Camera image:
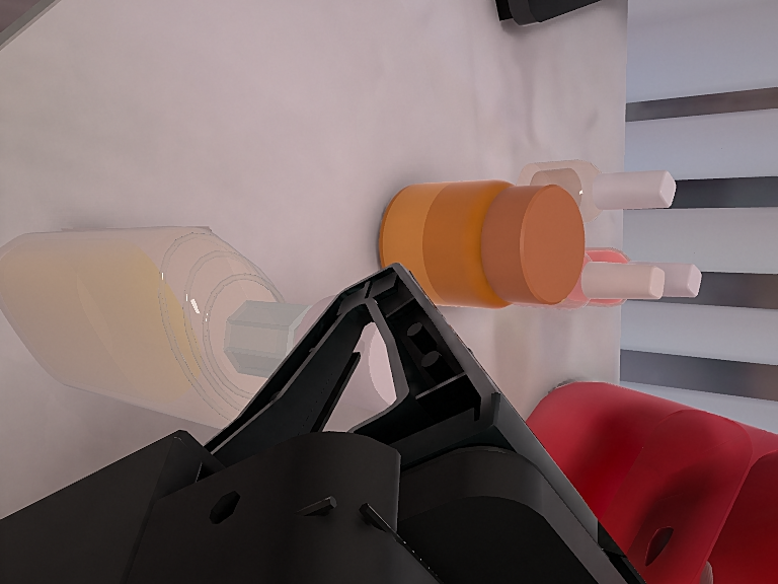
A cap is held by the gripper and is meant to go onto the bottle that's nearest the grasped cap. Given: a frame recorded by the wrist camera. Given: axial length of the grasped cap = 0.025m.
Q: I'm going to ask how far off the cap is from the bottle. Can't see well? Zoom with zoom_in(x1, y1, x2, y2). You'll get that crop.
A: zoom_in(220, 250, 420, 450)
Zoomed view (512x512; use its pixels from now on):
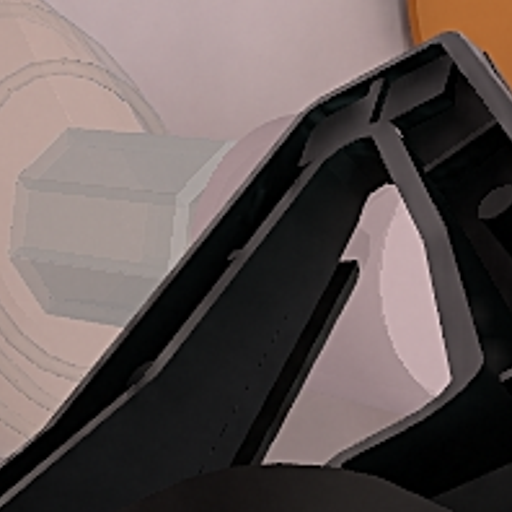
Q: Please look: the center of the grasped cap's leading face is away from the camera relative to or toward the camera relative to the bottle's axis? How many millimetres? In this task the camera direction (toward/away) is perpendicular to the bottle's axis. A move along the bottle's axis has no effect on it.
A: Away, 2.5 mm
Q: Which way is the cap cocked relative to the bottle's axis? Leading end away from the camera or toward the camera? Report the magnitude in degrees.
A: Away, 10°
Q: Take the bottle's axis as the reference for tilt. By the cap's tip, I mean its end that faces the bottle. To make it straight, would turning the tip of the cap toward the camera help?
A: Yes
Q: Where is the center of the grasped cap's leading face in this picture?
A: (306, 248)
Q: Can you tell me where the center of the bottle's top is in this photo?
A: (246, 243)
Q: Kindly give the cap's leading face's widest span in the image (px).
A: 273 px
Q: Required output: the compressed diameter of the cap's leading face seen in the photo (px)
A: 223 px
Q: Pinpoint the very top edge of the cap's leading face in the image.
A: (323, 114)
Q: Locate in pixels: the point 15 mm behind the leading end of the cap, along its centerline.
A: (422, 264)
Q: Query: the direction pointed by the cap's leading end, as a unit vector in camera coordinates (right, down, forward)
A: [-0.61, -0.02, 0.80]
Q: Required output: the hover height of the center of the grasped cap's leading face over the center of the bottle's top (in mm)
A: 4.2 mm
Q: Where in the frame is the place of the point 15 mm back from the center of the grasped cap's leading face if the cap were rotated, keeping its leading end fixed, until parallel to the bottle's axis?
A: (449, 266)
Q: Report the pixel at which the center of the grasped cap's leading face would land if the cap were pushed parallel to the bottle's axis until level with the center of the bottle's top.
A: (269, 244)
